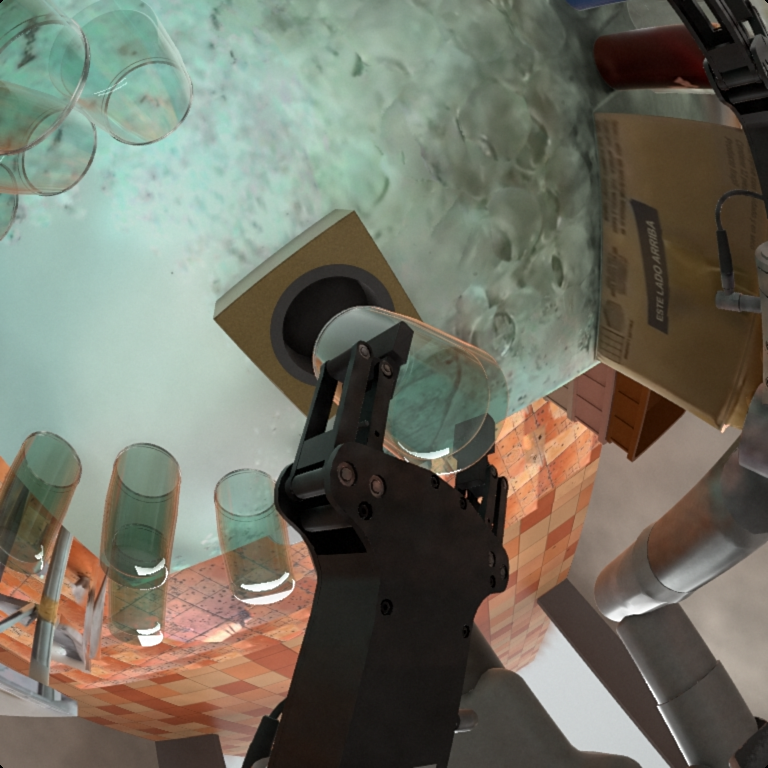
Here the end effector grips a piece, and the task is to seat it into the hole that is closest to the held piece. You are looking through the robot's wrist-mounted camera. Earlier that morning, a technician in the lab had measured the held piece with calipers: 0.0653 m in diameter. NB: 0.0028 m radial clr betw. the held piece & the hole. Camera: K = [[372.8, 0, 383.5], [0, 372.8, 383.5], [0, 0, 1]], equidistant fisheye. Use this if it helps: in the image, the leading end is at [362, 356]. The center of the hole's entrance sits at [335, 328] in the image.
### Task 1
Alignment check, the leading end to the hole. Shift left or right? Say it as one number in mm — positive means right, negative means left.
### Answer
-10.9

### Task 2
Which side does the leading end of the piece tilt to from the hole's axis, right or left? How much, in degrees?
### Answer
0.0 degrees

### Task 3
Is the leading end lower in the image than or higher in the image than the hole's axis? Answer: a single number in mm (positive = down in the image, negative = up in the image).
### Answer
12.7

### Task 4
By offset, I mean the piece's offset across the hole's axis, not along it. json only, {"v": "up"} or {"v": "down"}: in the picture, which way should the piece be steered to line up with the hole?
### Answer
{"v": "up"}

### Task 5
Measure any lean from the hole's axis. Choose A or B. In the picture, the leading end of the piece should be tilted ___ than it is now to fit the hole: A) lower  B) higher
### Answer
B

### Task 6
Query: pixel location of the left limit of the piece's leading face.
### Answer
[312, 365]

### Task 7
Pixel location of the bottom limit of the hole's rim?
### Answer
[338, 376]

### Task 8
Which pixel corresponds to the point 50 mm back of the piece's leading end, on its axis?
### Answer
[393, 376]

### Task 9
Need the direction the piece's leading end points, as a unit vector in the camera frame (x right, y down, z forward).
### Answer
[-0.37, -0.26, 0.89]

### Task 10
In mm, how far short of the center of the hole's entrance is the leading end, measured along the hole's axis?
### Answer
23.3 mm

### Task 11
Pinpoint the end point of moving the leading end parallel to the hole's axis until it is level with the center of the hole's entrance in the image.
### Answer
[351, 344]
